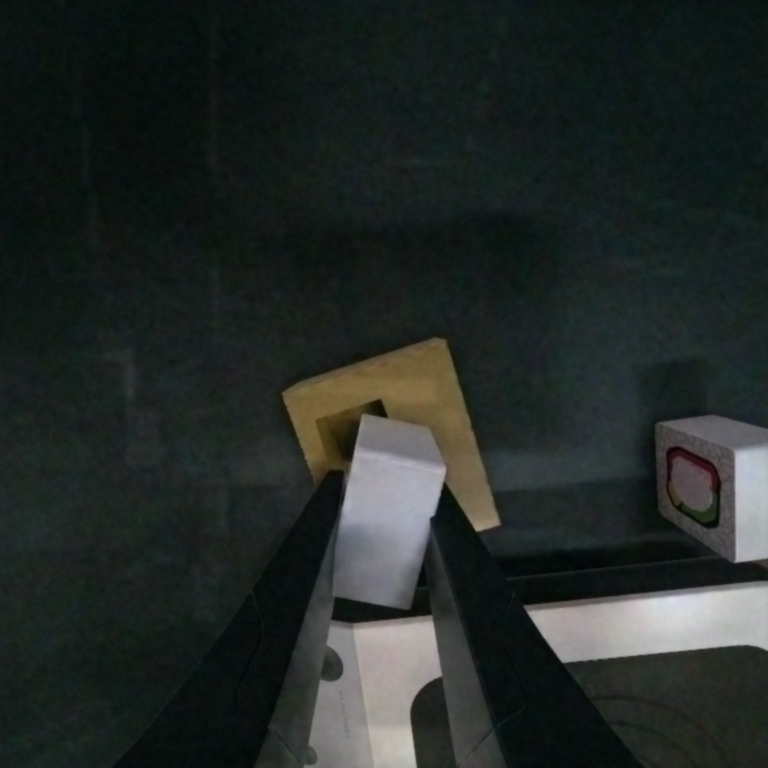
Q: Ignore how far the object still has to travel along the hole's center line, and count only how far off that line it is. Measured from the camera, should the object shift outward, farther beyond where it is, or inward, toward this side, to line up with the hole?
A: Inward
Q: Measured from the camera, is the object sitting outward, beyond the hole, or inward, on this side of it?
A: Outward
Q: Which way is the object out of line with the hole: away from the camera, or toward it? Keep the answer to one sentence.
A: It is out of line away from the camera.
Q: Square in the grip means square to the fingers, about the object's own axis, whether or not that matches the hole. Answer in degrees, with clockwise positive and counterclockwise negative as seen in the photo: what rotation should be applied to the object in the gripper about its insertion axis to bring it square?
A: -12°
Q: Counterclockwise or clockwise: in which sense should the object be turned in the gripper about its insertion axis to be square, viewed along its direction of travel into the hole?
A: Counterclockwise
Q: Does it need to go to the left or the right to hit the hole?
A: left
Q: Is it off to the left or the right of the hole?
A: right
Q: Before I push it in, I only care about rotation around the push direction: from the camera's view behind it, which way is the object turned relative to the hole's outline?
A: Clockwise
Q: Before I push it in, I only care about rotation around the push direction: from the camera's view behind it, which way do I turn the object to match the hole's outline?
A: Counterclockwise
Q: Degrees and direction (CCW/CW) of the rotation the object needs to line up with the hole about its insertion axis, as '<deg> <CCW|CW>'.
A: 30 CCW
